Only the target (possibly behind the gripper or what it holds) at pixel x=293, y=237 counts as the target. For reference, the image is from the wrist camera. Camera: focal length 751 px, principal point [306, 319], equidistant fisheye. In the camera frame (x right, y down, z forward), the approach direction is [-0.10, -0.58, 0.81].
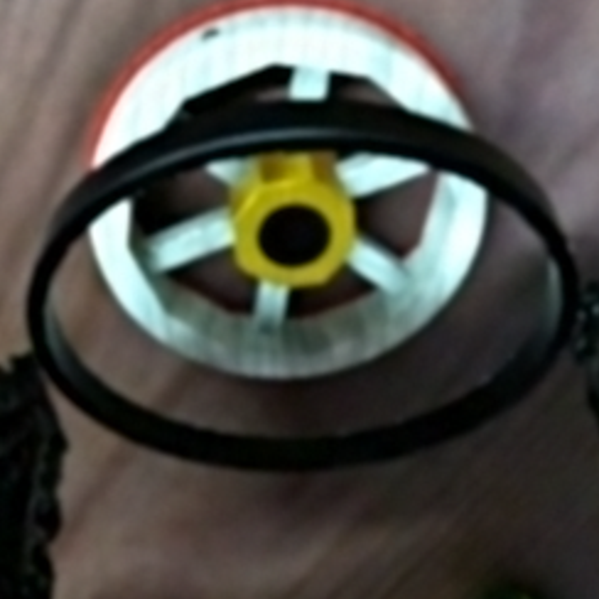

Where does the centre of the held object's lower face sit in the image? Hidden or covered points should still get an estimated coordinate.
[303, 316]

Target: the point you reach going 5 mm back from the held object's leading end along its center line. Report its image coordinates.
[305, 347]

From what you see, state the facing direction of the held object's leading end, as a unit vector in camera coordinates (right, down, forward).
[-0.04, -0.80, 0.60]

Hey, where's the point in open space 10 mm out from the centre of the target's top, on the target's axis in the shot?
[299, 270]

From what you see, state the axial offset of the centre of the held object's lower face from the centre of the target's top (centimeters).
2.09 cm

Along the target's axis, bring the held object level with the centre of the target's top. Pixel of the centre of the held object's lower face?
[290, 239]

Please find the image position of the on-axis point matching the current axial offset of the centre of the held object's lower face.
[307, 314]

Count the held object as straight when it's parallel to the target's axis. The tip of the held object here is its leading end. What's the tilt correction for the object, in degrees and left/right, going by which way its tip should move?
5° left

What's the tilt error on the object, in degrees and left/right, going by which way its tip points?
5° right

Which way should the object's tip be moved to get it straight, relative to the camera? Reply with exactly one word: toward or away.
away

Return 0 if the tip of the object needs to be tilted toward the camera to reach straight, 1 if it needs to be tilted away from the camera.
1

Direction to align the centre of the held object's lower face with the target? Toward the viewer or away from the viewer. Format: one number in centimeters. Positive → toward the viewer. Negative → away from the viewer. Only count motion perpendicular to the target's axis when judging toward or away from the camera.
+0.03
